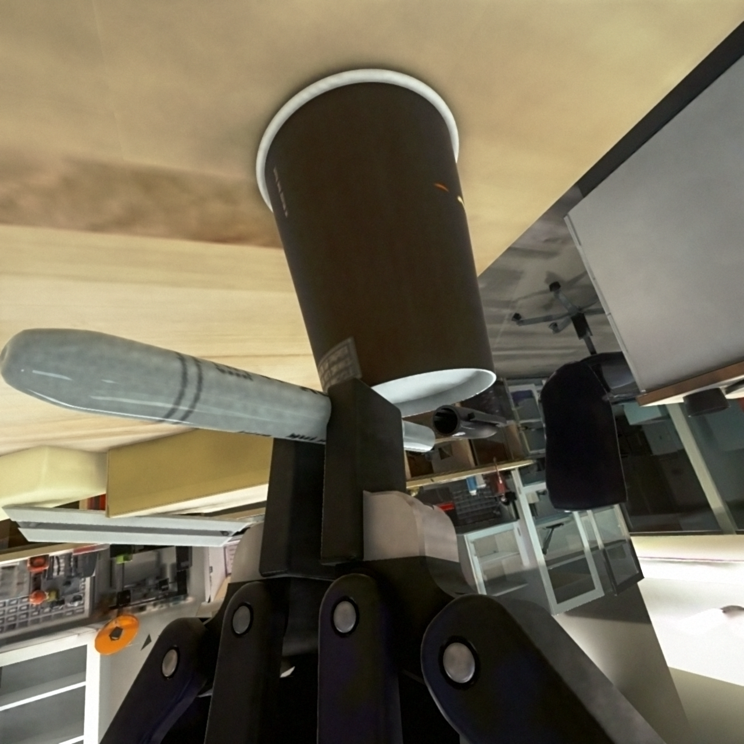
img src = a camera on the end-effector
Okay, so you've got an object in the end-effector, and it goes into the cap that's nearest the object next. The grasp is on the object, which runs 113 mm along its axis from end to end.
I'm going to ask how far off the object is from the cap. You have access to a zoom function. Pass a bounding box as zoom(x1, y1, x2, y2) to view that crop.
zoom(390, 370, 500, 480)
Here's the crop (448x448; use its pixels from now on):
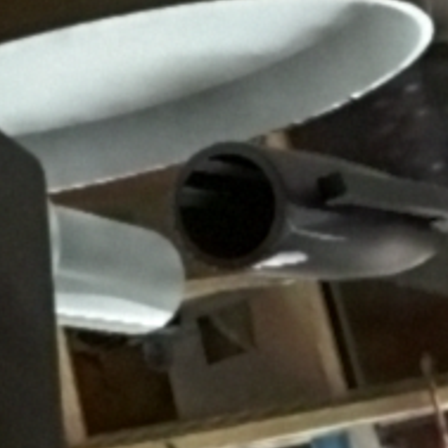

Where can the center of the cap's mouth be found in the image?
(226, 205)

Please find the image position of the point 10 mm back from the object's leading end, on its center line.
(84, 270)

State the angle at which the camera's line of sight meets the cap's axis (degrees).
28°

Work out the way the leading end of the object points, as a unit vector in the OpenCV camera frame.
[0.52, 0.22, 0.82]

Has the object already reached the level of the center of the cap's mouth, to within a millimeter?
No

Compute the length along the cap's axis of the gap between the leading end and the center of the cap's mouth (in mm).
20.7 mm

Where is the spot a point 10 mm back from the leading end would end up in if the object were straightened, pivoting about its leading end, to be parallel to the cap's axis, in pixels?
(72, 277)

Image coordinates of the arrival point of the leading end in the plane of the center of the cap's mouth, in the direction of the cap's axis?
(247, 285)

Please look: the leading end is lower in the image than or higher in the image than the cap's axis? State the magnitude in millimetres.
Lower, 7.4 mm

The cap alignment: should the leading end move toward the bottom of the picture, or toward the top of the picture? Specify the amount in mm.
Up, 7.4 mm

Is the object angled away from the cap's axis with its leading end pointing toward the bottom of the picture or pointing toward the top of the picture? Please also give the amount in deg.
Down, 4°

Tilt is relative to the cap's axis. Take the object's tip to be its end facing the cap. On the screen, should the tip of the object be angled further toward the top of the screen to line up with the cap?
Yes

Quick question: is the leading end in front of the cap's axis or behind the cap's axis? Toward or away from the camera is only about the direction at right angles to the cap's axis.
In front

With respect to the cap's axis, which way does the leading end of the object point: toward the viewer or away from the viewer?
Away
